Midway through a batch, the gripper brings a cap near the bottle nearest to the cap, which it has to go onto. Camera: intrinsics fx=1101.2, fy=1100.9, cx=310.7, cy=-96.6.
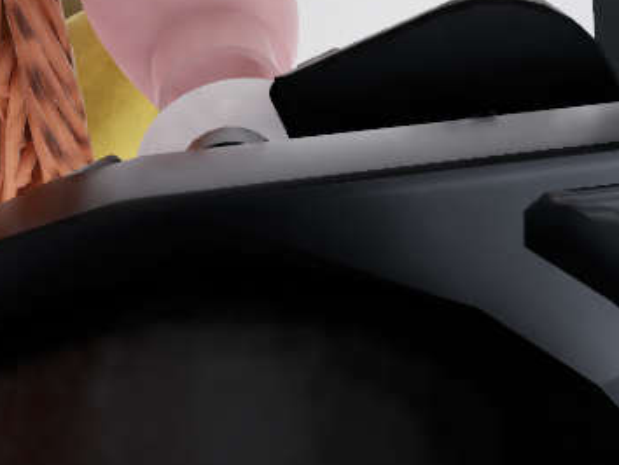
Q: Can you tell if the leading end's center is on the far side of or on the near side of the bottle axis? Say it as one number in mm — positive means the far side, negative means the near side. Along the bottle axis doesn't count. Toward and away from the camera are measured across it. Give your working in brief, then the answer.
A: Leading end at (237, 158), bottle at (221, 96)
Gap along the axis ≈ 14.6 mm
Pushed straight on, it lands at (220, 93)
Its miss has a component of 3.2 px to the near side
Scale that way ≈ 5.13 px/mm
Offset = 3.2 / 5.13 = 0.6 mm
So: -0.6
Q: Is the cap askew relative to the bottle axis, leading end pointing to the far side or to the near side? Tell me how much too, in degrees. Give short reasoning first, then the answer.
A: If it were straight, the cap would be seen about 43° from end-on
It's seen about 39° from end-on
Its back end leans 43 - 39 = 4° to the near side, so its leading end points to the far side
So: 4 deg to the far side
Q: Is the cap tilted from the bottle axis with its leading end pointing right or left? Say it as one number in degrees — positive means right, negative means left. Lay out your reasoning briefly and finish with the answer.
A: Leading end at (237, 158)
10 mm back along its center line: (246, 207)
If it were straight, that would be at (250, 210)
The difference has a component of 4.0 px left
At about 7.66 px/mm, that's 4.0 / 7.66 = 0.5 mm
Its back end leans asin(0.5 / 10) = 3° that way, so its leading end points right
So: 3
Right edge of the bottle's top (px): (282, 79)
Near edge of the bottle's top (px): (208, 47)
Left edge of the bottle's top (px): (159, 113)
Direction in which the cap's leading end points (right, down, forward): [-0.17, -0.43, 0.88]
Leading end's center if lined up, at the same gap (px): (238, 162)
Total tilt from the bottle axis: 5 deg
